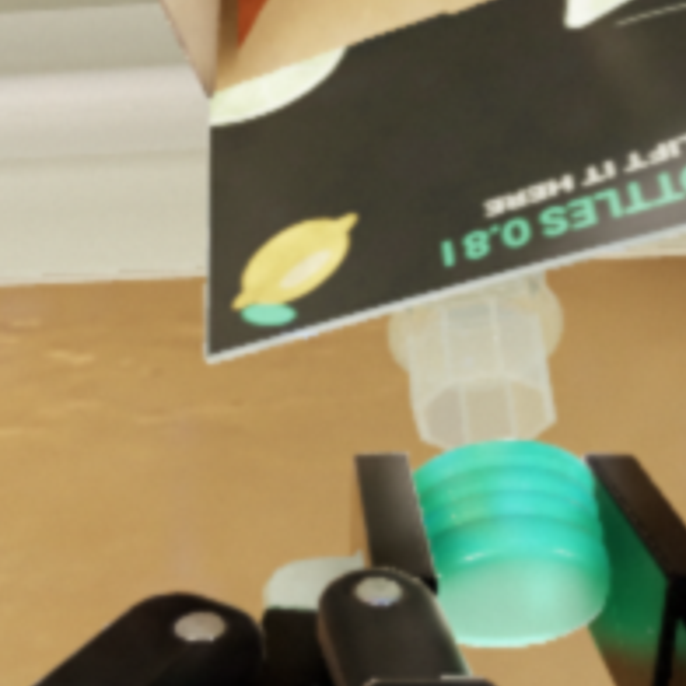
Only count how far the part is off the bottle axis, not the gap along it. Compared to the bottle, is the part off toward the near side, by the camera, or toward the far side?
Toward the near side, 1.5 mm.
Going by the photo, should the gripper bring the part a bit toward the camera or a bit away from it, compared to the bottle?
A bit away from the camera, 1.5 mm.
